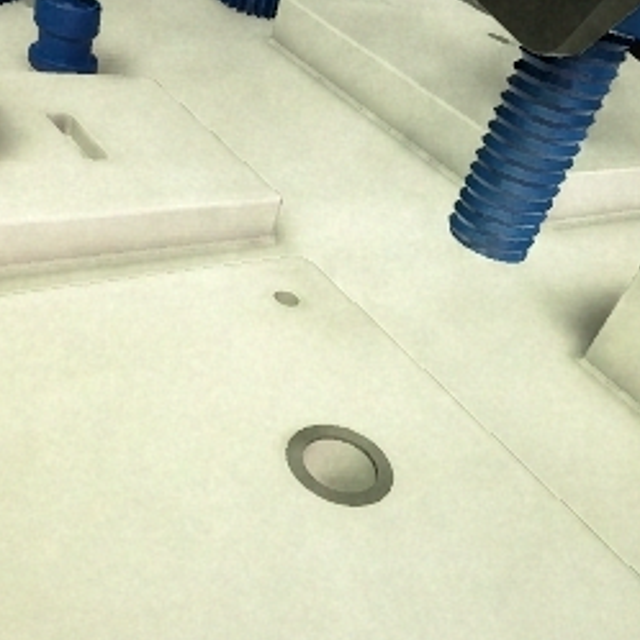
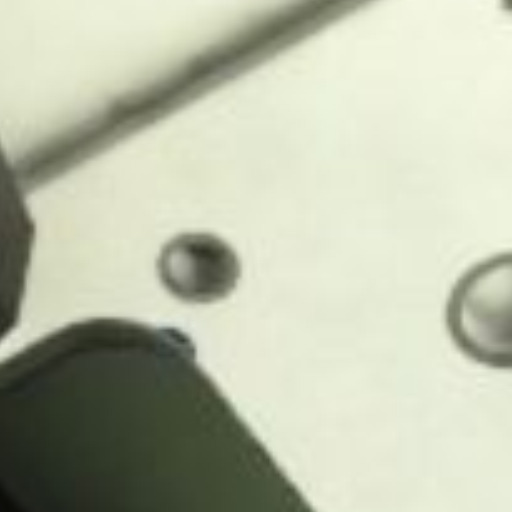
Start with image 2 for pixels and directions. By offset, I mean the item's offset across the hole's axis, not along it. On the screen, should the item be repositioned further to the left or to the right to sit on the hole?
It should be repositioned further to the right.

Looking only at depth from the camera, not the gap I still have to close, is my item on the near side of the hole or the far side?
It's on the near side.

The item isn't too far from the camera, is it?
No, it isn't.

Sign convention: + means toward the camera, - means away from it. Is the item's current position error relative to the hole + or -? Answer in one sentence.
The error is +.
